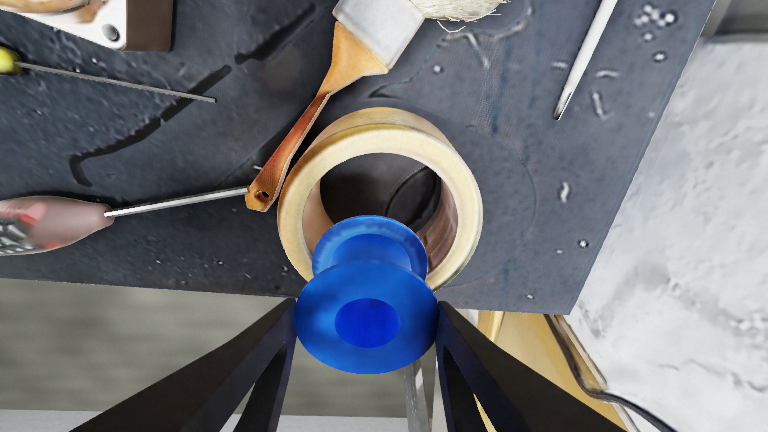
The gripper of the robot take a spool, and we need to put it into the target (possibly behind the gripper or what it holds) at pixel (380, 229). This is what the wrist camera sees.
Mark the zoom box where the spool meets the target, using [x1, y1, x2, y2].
[210, 80, 520, 390]
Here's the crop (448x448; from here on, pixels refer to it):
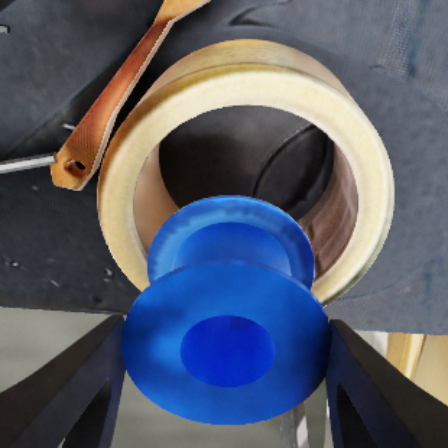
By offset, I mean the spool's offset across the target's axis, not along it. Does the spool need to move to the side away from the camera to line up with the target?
No
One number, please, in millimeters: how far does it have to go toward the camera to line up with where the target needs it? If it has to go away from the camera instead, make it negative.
+3.4 mm
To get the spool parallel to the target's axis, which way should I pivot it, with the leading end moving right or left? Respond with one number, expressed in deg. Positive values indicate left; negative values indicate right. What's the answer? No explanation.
-1
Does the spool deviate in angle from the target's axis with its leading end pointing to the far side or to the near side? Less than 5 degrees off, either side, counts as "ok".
ok
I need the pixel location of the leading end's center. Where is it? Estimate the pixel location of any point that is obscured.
(231, 269)
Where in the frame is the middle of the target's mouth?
(246, 215)
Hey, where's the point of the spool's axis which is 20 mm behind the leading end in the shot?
(229, 313)
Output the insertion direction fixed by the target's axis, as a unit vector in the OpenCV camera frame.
[0.00, -0.45, 0.89]
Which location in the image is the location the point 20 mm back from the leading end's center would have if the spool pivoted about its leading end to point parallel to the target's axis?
(229, 313)
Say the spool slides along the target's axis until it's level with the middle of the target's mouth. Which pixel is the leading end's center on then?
(234, 224)
